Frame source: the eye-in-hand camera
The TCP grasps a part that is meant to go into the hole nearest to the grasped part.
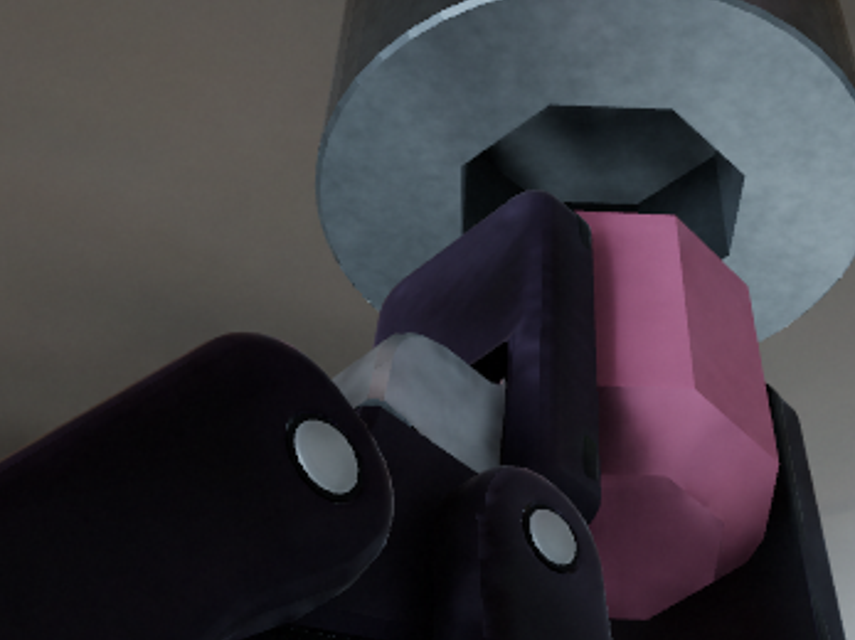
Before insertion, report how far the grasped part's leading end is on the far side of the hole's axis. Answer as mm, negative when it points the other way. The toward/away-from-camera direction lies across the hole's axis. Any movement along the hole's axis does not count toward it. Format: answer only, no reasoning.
-3.2
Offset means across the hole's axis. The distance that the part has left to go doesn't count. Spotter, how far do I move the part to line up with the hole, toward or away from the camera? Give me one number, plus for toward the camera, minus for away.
-3.2 mm
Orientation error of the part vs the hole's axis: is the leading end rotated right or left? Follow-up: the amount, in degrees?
0°
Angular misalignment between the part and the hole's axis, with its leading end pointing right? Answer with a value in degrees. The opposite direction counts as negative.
0
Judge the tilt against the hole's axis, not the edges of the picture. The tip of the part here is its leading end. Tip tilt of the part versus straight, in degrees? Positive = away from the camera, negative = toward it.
+10°
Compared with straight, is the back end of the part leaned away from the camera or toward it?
Toward the camera
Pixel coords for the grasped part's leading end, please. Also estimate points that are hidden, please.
(605, 322)
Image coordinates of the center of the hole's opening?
(600, 212)
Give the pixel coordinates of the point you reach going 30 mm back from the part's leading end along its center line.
(612, 550)
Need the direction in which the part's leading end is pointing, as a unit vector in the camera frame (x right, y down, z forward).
[-0.04, -0.58, 0.81]
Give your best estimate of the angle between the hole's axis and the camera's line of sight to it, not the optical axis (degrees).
45°
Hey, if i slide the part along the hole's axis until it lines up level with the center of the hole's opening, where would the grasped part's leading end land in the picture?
(599, 192)
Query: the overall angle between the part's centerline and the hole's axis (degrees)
10°
